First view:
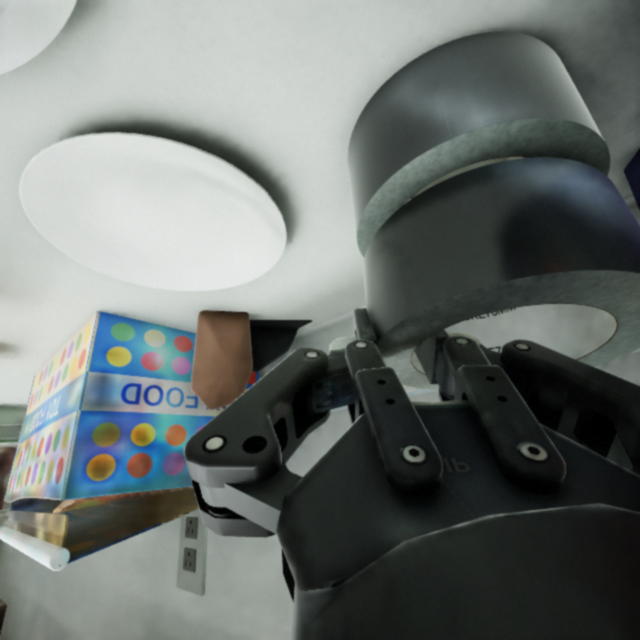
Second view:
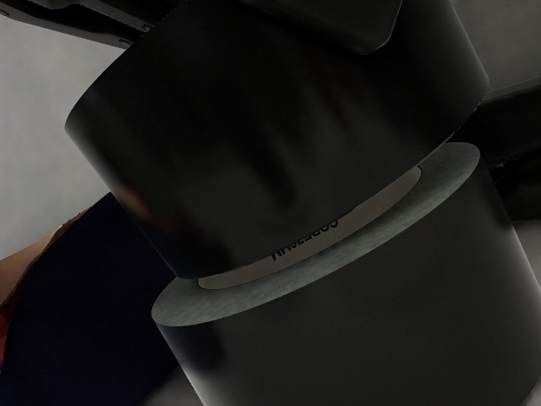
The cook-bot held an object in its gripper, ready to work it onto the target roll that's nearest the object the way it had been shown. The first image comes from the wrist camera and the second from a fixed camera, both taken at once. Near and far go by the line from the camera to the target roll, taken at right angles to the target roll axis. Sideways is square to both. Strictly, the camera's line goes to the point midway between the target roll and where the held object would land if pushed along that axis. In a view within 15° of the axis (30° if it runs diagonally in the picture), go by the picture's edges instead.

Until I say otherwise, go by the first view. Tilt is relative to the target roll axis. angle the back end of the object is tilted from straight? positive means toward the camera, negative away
+7°

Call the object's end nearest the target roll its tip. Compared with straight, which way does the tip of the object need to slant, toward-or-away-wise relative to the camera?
Toward the camera

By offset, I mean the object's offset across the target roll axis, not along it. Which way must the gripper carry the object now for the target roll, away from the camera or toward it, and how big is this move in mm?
Toward the camera, 13 mm.

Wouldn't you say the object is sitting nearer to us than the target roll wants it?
No
